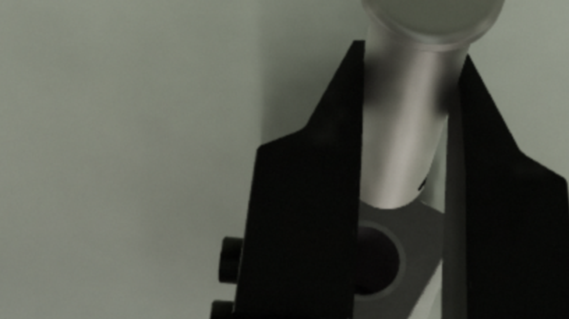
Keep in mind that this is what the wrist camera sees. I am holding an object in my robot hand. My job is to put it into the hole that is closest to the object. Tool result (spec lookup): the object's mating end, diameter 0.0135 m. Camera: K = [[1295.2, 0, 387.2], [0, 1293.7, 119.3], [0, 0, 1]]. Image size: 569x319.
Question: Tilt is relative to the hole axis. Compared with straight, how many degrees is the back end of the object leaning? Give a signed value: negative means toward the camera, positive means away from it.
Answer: -6°

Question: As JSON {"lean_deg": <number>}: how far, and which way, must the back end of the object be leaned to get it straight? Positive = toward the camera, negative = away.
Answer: {"lean_deg": -6}

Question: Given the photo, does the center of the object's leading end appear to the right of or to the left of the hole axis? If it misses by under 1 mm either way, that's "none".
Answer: none

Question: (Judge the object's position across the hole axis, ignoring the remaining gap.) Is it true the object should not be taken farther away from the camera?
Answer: Yes

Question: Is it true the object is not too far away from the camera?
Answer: No

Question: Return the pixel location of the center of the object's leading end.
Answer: [385, 171]

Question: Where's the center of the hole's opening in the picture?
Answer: [362, 260]

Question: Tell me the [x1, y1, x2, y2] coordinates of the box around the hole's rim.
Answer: [325, 226, 399, 294]

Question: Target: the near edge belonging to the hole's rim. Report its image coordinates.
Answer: [354, 293]

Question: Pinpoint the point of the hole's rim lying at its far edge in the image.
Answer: [370, 227]

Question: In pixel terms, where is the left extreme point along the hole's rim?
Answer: [326, 251]

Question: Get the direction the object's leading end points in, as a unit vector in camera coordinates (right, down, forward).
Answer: [-0.09, 0.41, 0.91]

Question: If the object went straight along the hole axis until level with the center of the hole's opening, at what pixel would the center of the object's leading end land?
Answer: [365, 257]
